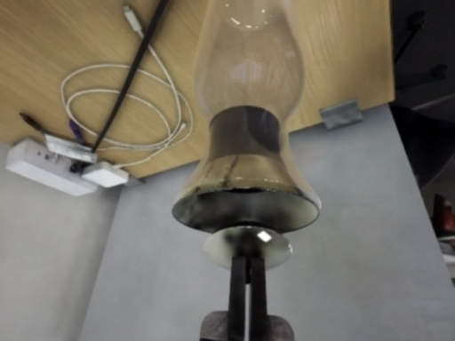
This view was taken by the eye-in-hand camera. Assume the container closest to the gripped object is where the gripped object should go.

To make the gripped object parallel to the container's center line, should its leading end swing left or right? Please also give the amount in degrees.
1° right
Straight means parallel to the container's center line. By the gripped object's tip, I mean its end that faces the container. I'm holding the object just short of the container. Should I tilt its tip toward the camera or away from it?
Toward the camera.
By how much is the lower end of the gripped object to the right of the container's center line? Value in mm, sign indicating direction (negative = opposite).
1
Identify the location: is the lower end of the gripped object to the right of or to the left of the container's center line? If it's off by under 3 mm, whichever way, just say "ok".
ok
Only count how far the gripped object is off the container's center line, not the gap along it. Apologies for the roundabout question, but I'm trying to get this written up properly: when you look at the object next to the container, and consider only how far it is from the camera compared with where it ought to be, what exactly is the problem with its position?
It's too far from the camera
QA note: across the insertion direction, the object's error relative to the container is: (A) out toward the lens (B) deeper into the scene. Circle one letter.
B
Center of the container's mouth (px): x=245, y=217
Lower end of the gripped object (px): x=246, y=241
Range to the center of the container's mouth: 14.3 cm
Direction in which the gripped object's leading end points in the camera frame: [0.05, -0.67, 0.74]
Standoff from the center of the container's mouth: 10 mm
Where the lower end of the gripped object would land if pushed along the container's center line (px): x=247, y=224
